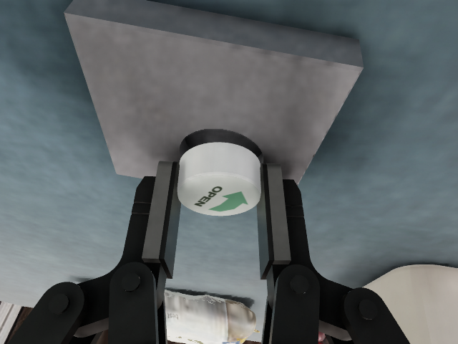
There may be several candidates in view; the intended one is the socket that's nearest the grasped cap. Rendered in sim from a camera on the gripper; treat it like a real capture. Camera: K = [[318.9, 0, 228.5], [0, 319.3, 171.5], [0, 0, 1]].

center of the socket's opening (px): (221, 157)
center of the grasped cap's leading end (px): (219, 167)
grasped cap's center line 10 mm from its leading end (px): (219, 189)
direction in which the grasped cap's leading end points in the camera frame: [0.01, -0.83, 0.55]
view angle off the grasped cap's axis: 56°
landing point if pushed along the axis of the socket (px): (220, 163)
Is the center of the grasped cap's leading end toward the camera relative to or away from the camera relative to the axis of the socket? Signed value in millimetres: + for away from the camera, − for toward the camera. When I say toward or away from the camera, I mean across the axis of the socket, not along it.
3.7
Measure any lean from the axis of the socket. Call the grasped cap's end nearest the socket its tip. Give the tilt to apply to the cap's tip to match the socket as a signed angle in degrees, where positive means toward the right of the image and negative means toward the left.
+7°
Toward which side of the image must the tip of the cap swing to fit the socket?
Right
